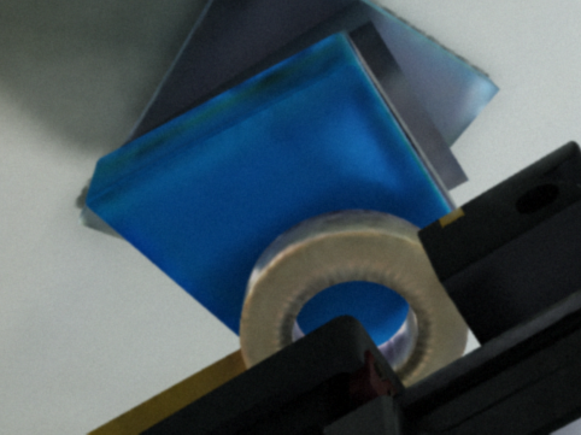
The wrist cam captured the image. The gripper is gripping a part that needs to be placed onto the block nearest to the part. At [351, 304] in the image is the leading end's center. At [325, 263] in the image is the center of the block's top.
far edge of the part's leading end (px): [369, 388]
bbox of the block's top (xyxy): [83, 45, 509, 411]
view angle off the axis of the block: 43°
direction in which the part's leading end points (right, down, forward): [-0.07, -0.33, 0.94]
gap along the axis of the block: 8.3 mm
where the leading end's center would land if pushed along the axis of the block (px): [345, 281]
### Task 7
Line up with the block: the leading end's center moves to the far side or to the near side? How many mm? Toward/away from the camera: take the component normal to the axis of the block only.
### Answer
near side, 8.2 mm
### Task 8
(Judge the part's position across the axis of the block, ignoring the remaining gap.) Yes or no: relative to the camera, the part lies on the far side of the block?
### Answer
Yes
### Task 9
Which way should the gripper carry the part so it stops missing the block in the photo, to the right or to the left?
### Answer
It should carry it to the left.
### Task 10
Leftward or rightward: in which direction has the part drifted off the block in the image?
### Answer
Rightward
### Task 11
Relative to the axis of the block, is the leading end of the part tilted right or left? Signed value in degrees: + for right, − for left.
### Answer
4
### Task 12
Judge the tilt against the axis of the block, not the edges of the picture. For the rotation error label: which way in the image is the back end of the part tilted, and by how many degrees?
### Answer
Left, 4°
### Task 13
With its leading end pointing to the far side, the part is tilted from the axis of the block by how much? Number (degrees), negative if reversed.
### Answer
13
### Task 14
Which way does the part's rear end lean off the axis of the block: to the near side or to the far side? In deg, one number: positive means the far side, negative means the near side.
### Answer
-13
